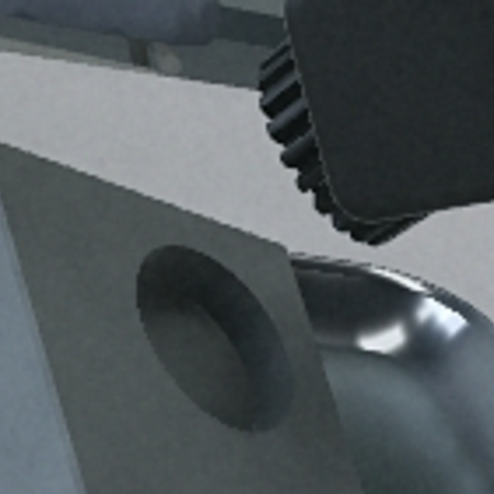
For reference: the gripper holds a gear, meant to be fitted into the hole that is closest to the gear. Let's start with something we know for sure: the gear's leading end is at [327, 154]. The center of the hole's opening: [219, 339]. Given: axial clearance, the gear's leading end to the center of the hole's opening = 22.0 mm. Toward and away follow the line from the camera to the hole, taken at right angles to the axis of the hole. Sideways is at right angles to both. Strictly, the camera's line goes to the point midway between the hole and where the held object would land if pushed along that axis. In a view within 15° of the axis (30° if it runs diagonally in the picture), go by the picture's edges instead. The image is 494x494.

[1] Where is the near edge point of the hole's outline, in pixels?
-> [172, 378]

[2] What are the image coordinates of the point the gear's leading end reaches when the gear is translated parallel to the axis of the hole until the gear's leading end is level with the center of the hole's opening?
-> [194, 259]

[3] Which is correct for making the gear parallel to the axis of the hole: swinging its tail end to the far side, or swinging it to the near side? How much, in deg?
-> near side, 2 deg
